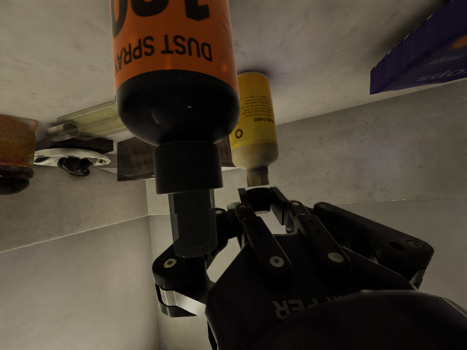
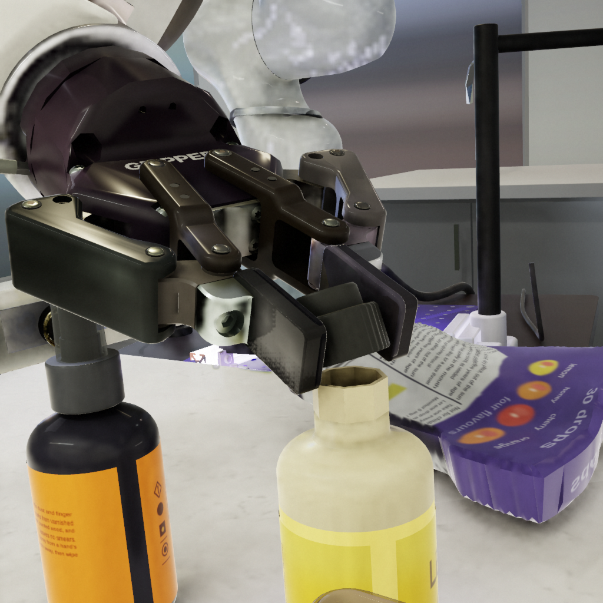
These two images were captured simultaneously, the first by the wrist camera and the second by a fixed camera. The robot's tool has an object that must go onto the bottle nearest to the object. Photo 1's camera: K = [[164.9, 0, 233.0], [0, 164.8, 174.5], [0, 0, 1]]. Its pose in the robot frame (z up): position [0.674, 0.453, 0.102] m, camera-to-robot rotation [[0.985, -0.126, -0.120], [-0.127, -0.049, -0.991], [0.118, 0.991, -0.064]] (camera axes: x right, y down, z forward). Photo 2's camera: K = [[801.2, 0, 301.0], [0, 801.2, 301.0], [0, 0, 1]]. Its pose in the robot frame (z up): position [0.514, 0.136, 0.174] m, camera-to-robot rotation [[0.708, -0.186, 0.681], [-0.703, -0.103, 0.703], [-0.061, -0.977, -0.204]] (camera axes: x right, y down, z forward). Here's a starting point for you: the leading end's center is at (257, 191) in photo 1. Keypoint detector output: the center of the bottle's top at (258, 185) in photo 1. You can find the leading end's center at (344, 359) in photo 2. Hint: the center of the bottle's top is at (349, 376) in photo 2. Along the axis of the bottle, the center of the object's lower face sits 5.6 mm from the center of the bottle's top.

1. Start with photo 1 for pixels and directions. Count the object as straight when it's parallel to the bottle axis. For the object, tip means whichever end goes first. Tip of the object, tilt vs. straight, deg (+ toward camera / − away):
-19°
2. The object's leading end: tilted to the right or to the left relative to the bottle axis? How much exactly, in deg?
0 degrees
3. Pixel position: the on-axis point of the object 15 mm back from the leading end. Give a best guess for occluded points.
(259, 206)
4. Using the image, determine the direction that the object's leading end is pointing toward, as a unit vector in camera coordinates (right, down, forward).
[-0.07, -0.92, 0.38]
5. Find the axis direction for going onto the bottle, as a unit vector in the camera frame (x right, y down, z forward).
[-0.12, -0.99, 0.06]
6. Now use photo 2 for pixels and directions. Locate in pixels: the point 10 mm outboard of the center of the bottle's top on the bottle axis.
(347, 343)
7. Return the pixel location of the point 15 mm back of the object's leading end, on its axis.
(329, 309)
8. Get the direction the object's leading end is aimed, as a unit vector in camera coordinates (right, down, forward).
[0.29, 0.96, -0.04]
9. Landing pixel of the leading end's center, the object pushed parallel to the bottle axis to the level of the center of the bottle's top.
(345, 378)
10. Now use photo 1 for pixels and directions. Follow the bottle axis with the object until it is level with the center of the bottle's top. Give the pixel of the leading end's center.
(256, 185)
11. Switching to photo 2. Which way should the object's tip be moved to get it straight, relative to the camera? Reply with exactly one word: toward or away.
away
